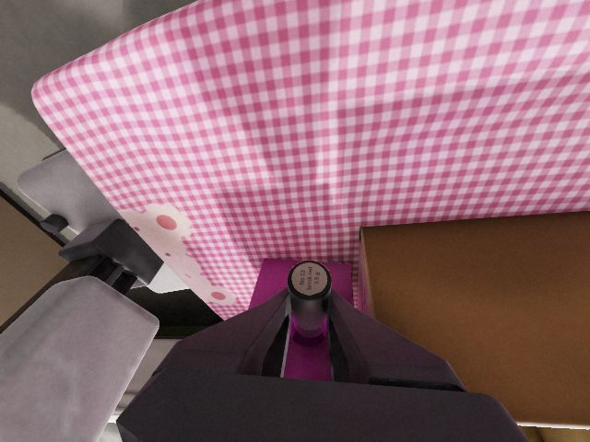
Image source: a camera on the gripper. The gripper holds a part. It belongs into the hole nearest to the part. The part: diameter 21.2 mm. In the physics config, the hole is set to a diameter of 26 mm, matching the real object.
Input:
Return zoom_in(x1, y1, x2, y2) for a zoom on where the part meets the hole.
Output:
zoom_in(230, 220, 370, 360)
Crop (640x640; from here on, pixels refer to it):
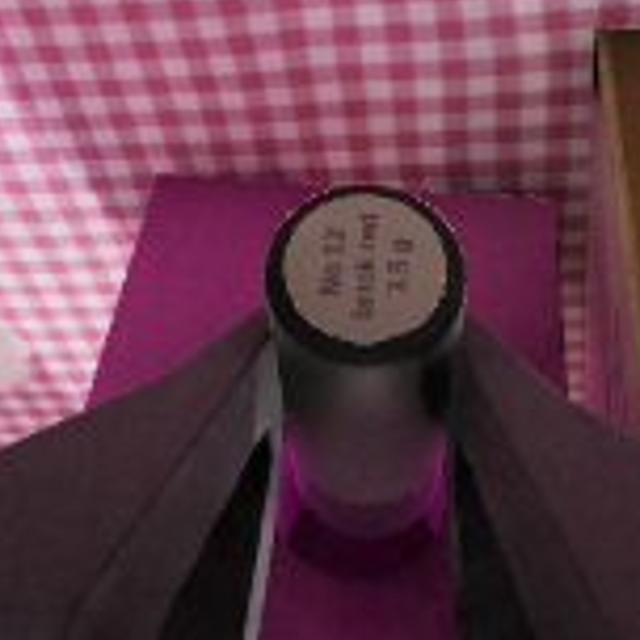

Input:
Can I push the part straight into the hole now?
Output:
Not yet. Tilt the part's rear end 6° away from the camera, pivoting on its leading end. Then guide it straight in.
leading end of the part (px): (366, 456)
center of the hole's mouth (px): (357, 484)
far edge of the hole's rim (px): (353, 401)
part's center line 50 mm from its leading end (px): (364, 280)
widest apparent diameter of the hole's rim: 179 px
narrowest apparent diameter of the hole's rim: 176 px
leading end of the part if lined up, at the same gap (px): (355, 455)
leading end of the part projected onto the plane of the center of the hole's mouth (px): (368, 485)
